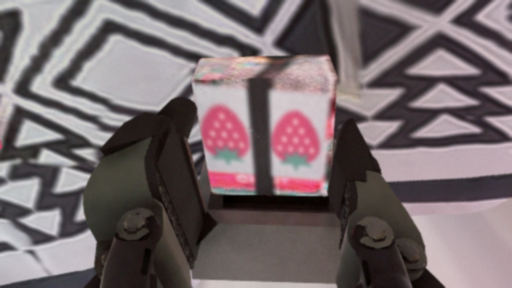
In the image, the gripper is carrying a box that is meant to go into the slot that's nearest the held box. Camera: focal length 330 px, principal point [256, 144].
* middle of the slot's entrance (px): [278, 195]
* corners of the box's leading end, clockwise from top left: [216, 168], [323, 169], [329, 197], [211, 194]
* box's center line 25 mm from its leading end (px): [271, 139]
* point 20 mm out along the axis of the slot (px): [280, 160]
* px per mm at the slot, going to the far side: 1.3
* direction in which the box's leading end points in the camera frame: [-0.01, 0.79, 0.62]
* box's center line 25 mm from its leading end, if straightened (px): [272, 135]
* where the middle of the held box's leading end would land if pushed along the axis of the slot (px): [269, 193]
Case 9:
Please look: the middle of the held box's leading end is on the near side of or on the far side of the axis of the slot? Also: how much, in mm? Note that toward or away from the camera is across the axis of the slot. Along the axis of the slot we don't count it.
1.6 mm to the far side
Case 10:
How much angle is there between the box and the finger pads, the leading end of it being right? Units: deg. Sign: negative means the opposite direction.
-3.7
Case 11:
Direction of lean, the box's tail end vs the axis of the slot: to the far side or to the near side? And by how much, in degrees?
8.3° to the near side
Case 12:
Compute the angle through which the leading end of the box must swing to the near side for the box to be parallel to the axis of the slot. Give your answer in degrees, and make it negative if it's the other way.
8.3
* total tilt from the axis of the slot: 8.3°
